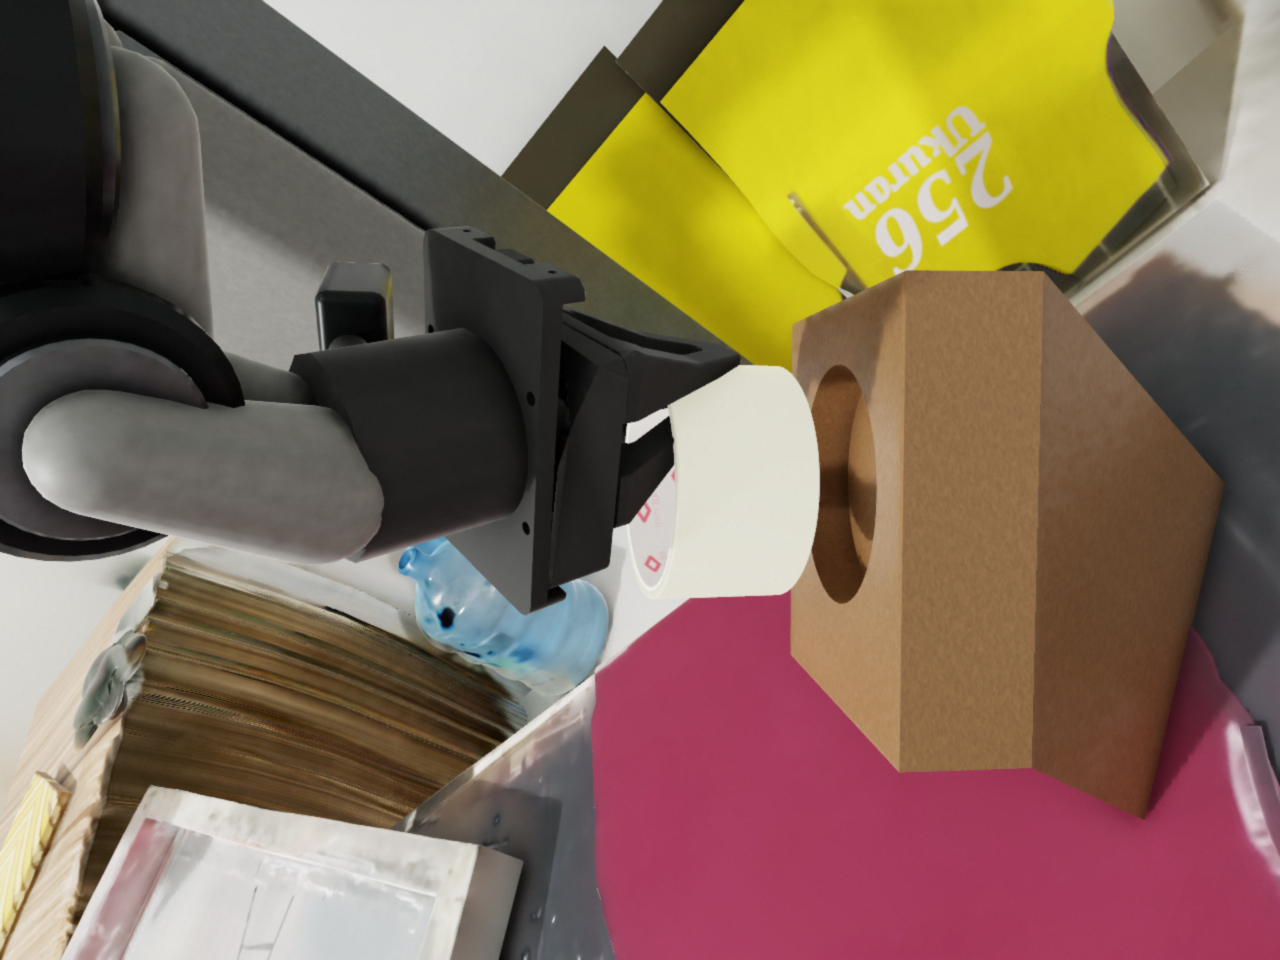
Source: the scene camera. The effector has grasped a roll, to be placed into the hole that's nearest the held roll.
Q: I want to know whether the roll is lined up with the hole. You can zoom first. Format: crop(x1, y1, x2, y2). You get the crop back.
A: crop(550, 150, 1030, 630)
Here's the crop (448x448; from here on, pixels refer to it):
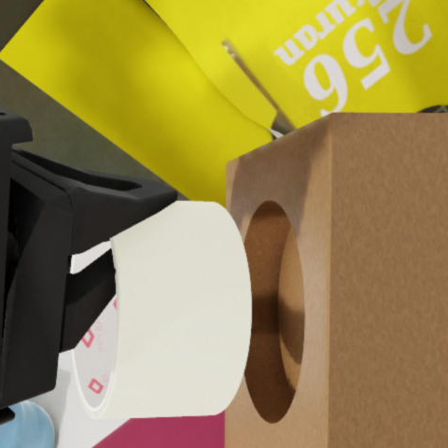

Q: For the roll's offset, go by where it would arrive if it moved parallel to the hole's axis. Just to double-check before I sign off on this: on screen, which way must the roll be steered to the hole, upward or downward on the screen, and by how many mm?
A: Downward, 2 mm

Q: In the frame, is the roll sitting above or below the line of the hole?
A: Above

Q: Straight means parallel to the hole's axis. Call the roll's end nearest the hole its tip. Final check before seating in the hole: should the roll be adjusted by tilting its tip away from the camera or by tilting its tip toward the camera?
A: It should be adjusted by tilting its tip 8.7° toward the camera.

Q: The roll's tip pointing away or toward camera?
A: away

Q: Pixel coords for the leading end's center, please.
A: x=207, y=308

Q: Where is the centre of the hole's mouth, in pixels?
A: x=266, y=311

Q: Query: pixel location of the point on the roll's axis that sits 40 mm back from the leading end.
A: x=110, y=308

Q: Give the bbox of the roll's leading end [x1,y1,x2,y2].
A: [172, 202, 252, 414]

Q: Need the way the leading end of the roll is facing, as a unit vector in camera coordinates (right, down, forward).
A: [0.98, 0.00, 0.22]

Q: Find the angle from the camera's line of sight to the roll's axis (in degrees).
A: 68.5°

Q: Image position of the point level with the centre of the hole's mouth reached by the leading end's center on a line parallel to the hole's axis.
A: x=267, y=307

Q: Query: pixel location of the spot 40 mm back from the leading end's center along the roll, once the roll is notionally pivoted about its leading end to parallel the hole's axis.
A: x=108, y=309

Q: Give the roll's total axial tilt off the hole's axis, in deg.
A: 8.7°
